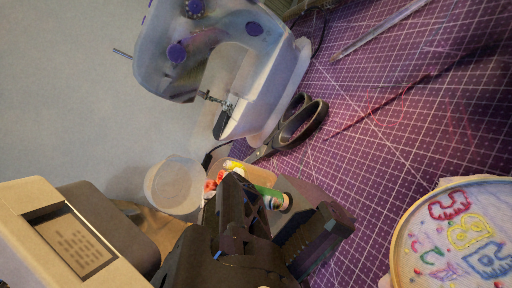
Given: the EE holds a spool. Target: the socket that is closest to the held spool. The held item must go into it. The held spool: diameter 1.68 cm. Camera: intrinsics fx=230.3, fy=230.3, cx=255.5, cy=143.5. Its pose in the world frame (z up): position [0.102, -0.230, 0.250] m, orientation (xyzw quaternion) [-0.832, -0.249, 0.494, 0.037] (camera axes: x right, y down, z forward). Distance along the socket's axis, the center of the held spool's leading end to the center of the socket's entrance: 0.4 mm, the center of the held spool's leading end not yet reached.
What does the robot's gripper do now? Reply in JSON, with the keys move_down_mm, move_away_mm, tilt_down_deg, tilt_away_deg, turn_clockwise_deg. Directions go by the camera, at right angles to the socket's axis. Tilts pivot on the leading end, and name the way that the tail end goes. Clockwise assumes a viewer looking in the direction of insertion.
{"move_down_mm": 0.2, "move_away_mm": -1.8, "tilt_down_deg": 0, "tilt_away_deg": 0, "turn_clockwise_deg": 0}
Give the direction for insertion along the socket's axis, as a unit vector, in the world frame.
[0.00, 0.00, -1.00]
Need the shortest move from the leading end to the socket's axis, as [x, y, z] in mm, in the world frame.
[1.7, 0.6, 0.0]
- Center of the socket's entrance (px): (285, 202)
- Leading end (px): (283, 202)
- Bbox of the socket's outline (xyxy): [277, 191, 293, 214]
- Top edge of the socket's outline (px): (287, 191)
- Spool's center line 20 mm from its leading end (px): (264, 197)
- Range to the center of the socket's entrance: 19.7 cm
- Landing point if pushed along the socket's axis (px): (283, 202)
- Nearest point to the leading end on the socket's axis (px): (284, 202)
